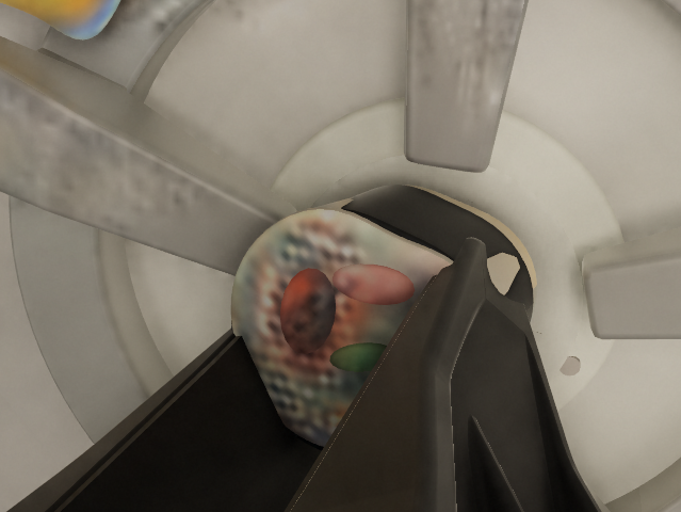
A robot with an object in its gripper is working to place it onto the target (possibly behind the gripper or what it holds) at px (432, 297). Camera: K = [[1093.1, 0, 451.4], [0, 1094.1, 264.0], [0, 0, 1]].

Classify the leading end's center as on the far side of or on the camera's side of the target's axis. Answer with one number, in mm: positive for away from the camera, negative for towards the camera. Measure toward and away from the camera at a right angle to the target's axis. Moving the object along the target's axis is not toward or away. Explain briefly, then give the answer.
Leading end at (429, 296), target at (432, 297)
Gap along the axis ≈ 4.0 mm
Pushed straight on, it lands at (432, 284)
Its miss has a component of 12.9 px towards the camera
Scale that way ≈ 6.3 px/mm
Offset = 12.9 / 6.3 = 2.0 mm
Answer: -2.0
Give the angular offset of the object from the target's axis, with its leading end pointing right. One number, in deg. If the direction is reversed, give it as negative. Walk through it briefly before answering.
Leading end at (429, 296)
20 mm back along its center line: (381, 355)
If it were straight, that would be at (407, 366)
The difference has a component of 28.1 px left
At about 8.19 px/mm, that's 28.1 / 8.19 = 3.4 mm
Its tail end leans asin(3.4 / 20) = 10° that way, so its leading end points right
Answer: 10
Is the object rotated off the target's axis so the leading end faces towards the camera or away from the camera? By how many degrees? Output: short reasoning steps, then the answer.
Leading end at (429, 296)
20 mm back along its center line: (381, 355)
If it were straight, that would be at (407, 366)
The difference has a component of 1.6 px towards the camera
At about 7.1 px/mm, that's 1.6 / 7.1 = 0.2 mm
Its tail end leans asin(0.2 / 20) = 1° that way, so its leading end points away from the camera
Answer: Away, 1°
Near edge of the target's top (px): (473, 159)
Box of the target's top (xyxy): [286, 154, 582, 425]
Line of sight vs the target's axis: 27°
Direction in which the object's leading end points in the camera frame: [0.27, -0.34, 0.90]
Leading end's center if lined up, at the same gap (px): (428, 309)
